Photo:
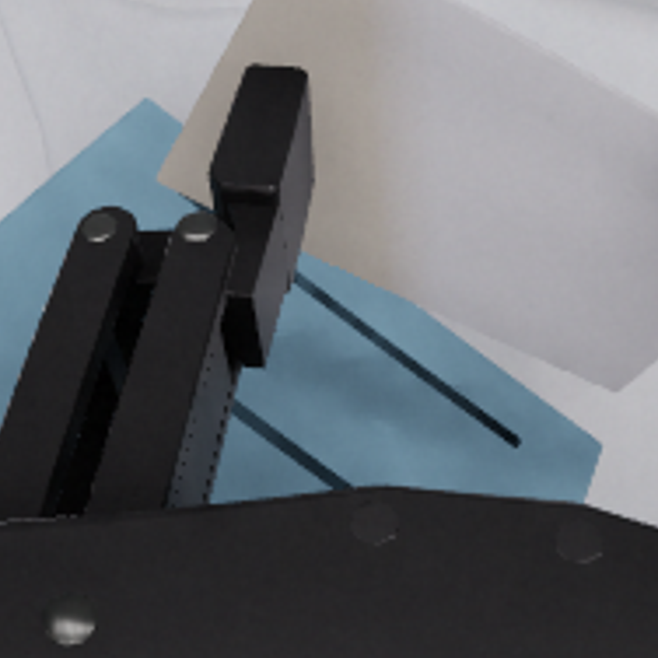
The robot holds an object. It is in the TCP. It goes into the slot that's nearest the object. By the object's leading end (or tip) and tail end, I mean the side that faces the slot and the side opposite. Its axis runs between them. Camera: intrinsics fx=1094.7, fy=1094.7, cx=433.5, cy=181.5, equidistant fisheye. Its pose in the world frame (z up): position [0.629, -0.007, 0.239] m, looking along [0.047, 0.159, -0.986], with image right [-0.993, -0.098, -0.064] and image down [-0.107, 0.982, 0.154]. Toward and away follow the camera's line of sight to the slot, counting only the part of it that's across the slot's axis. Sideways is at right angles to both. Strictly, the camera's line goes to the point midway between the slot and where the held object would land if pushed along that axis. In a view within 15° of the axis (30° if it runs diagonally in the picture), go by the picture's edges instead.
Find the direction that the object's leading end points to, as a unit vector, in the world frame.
[0.46, 0.75, -0.48]
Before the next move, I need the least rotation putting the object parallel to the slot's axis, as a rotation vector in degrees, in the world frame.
[0, 0, 0]
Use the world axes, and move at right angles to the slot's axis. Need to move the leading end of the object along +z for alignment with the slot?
yes
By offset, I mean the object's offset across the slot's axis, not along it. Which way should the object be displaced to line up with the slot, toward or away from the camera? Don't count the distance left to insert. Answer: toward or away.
toward
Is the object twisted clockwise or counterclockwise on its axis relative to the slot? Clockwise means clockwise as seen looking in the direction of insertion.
counterclockwise
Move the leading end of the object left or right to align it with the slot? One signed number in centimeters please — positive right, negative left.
-0.04
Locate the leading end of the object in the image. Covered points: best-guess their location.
(400, 295)
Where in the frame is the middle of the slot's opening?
(272, 435)
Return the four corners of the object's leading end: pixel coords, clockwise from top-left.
(159, 178), (614, 387), (614, 394), (157, 184)
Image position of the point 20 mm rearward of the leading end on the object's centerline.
(476, 207)
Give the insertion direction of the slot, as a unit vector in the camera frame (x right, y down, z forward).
[-0.51, 0.61, 0.61]
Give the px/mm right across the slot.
6.4
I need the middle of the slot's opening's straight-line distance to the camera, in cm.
17.2 cm
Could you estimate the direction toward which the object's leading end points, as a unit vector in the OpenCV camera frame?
[-0.50, 0.61, 0.61]
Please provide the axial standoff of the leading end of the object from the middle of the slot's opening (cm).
3.44
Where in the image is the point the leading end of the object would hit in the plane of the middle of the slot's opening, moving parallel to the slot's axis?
(296, 412)
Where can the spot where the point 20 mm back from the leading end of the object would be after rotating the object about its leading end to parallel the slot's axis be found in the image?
(478, 208)
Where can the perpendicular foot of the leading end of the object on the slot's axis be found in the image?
(376, 318)
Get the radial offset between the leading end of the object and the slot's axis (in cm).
0.67
